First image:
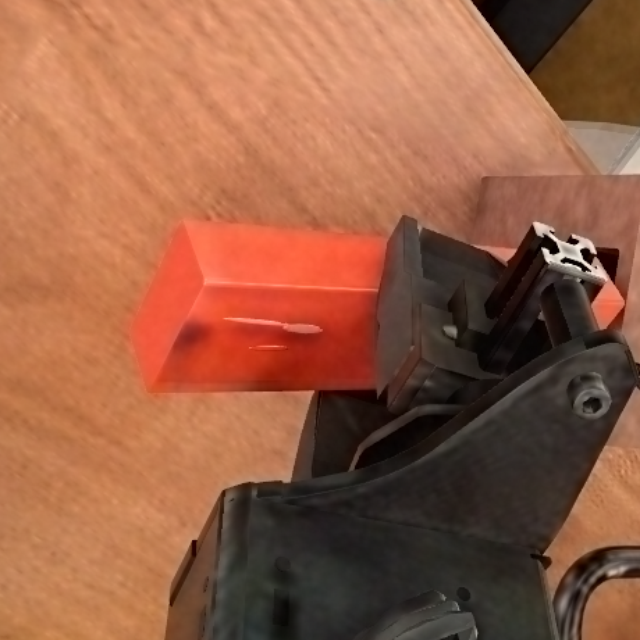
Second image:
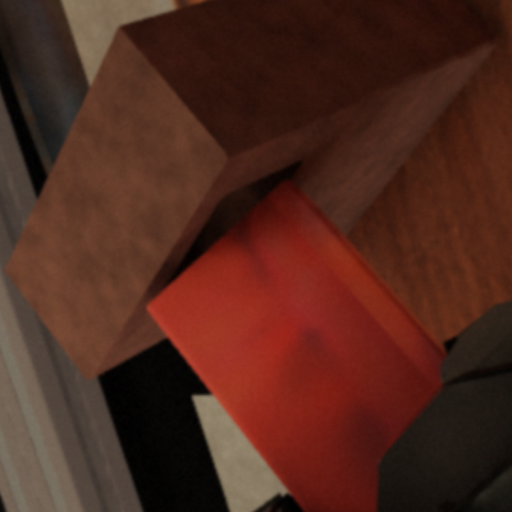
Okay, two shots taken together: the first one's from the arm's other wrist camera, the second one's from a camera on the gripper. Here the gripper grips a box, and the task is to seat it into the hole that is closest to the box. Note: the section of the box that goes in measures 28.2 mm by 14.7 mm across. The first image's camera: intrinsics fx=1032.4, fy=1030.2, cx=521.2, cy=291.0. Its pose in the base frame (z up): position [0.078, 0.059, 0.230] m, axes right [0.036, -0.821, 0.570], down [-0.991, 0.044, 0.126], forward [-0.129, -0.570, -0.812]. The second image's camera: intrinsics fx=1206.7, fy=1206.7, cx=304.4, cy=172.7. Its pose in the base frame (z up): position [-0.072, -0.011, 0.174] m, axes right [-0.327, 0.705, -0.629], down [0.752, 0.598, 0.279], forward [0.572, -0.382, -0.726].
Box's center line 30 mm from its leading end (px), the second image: (352, 406)
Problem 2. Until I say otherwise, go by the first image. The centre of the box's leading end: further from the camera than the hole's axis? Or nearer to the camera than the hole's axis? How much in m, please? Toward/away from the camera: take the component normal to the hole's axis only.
Nearer, 0.0021 m
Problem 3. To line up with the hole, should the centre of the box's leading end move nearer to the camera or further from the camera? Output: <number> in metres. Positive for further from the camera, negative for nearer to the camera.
0.0021
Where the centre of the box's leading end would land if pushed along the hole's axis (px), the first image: (587, 323)
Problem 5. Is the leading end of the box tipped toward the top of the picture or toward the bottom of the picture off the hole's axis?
Up
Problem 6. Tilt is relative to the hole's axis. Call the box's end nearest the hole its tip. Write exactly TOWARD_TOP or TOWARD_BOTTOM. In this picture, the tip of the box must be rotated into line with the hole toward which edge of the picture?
TOWARD_BOTTOM
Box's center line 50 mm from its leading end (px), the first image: (388, 313)
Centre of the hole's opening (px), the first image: (583, 315)
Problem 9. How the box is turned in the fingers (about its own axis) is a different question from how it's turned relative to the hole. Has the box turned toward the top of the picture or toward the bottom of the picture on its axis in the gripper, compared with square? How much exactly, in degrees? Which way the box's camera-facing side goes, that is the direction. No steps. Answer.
Down, 5.5°
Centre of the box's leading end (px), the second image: (229, 249)
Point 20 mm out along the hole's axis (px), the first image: (510, 302)
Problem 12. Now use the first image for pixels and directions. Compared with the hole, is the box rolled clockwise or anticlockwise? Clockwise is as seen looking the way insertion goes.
Clockwise
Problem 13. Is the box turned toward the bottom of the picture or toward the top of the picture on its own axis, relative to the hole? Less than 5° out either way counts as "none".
Down
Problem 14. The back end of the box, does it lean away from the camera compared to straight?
No
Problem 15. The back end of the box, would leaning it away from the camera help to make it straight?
Yes
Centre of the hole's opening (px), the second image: (223, 238)
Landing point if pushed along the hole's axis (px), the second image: (218, 236)
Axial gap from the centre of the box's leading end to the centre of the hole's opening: 0.0026 m
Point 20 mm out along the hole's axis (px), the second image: (307, 340)
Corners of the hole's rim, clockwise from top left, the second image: (222, 196), (304, 158), (224, 274), (146, 315)
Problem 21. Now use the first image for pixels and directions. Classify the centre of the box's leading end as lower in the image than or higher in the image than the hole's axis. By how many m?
Lower, 0.0017 m
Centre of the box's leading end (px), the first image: (578, 322)
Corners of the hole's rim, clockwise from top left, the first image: (570, 245), (620, 248), (596, 389), (548, 377)
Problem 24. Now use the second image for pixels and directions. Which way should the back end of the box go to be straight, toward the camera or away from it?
Away from the camera, by 7.6°.
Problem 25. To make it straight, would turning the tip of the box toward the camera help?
Yes
